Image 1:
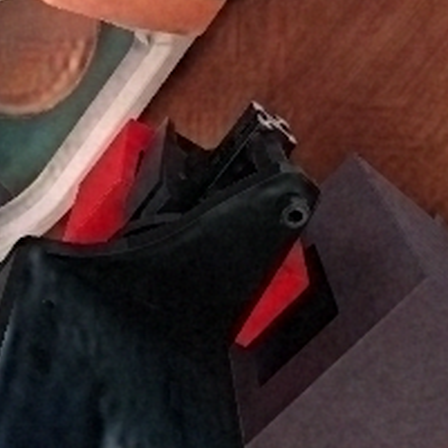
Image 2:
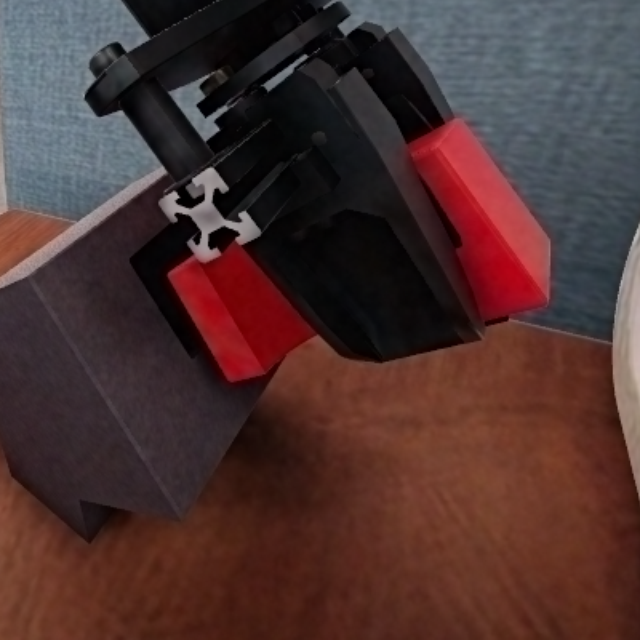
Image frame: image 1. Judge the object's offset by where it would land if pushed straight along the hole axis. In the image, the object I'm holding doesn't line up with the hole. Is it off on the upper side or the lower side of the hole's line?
upper
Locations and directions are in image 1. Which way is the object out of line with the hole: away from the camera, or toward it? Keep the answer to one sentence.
It is out of line away from the camera.
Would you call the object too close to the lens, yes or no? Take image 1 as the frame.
No
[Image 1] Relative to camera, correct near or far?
Near
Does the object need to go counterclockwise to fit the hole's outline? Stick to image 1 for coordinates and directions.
Yes
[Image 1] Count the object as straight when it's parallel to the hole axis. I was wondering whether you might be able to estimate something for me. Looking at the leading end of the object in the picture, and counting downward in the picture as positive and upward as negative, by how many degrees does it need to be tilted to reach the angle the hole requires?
+7.9°
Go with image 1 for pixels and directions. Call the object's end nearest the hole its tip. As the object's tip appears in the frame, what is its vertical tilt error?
Tip tilted up
